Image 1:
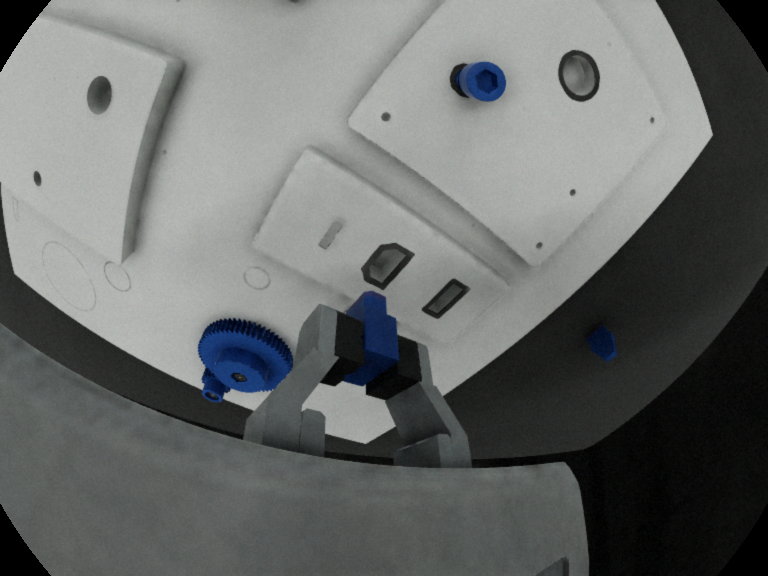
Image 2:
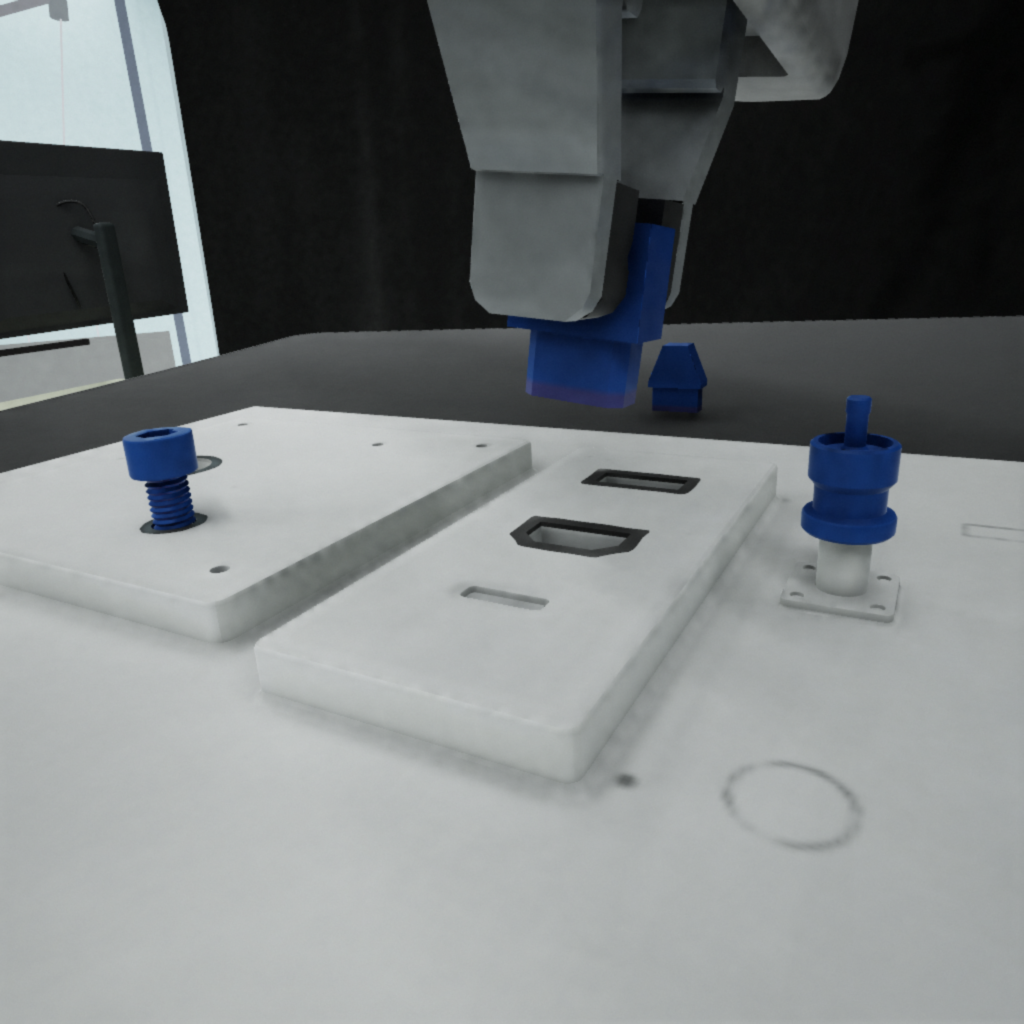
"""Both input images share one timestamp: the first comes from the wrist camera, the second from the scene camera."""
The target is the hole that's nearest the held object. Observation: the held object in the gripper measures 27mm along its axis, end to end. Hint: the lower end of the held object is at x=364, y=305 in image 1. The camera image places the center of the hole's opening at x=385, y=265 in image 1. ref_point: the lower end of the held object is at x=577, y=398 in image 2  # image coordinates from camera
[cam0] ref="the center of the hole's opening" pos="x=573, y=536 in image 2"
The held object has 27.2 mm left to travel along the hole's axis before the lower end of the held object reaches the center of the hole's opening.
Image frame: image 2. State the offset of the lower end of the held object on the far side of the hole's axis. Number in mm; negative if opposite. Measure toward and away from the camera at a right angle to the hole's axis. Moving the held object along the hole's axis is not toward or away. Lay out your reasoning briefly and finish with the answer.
Image 2: leading end at x=577, y=398, hole at x=573, y=536
Image 1: leading end at x=364, y=305, hole at x=385, y=265
Let g be the gap along the axis, d the offset away from image 2's camera, and s the offset to the right in image 2
s ≈ 1.1 mm
In image 2 it looks 22.1 mm out along the axis: 0.93 g + 0.36 d = 22.1
In image 1 it looks -9.2 mm across the axis (right is positive): 0.96 d - 0.29 s = -9.2
Solving: g = 27.3 mm, d = -9.3 mm
Answer: -9.3

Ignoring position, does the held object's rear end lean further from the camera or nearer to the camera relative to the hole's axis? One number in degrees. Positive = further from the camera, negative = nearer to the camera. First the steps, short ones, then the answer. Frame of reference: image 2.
If it were straight, the held object would be seen about 79° from end-on
It's seen about 80° from end-on
Its rear end leans 80 - 79 = 1° further from the camera, so its leading end points nearer to the camera
Answer: +1

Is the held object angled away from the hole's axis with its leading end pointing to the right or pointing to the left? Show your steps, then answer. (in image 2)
Leading end at x=577, y=398
10 mm back along its center line: x=584, y=335
If it were straight, that would be at x=576, y=335
The difference has a component of 8.1 px to the right
At about 6.41 px/mm, that's 8.1 / 6.41 = 1.3 mm
Its rear end leans asin(1.3 / 10) = 7° that way, so its leading end points to the left
Answer: left
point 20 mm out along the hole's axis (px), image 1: x=388, y=294
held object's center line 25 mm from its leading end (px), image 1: x=363, y=365
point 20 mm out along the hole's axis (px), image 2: x=571, y=429
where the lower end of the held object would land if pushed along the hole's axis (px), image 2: x=580, y=555
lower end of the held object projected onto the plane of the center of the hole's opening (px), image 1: x=363, y=264

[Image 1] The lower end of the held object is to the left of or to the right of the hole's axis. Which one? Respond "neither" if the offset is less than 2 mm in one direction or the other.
left

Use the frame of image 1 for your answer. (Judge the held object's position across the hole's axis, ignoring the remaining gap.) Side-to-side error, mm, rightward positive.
-9.3 mm

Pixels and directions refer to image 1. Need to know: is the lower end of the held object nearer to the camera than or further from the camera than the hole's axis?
nearer

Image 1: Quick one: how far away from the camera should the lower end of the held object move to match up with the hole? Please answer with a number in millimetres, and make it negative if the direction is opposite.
+1.0
